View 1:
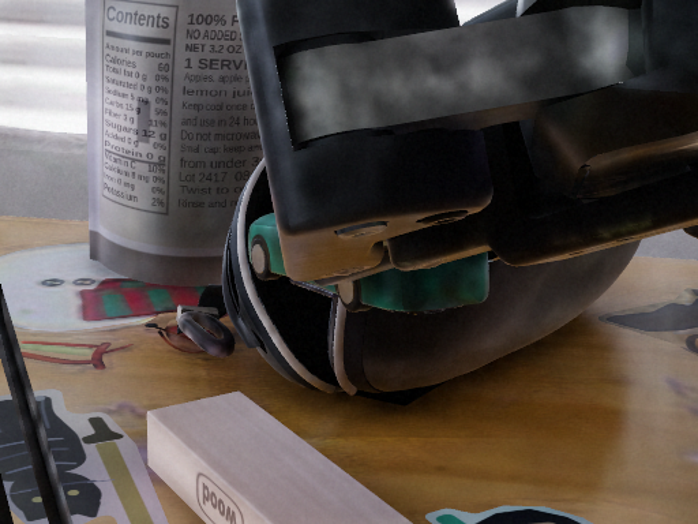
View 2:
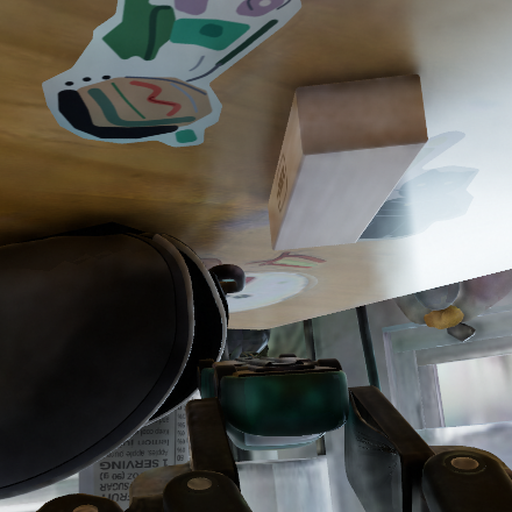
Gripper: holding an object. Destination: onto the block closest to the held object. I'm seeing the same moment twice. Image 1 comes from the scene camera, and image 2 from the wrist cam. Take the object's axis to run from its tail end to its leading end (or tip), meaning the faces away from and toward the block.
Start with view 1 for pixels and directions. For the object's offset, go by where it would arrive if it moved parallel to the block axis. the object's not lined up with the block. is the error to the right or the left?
to the right
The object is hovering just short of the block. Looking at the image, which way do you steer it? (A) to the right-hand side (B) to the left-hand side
B
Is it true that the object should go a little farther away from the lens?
No
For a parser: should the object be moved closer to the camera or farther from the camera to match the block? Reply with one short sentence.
It should be moved closer to the camera.
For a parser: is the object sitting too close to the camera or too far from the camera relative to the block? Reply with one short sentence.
It is too far from the camera.
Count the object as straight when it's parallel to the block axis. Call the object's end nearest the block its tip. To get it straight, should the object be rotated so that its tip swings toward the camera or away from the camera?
Away from the camera
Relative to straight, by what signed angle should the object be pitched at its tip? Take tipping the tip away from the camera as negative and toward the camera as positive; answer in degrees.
-7.4°
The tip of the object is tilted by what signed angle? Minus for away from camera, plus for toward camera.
+7.4°
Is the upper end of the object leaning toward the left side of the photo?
Yes
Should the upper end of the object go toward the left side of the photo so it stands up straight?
No
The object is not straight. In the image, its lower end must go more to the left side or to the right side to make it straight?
left
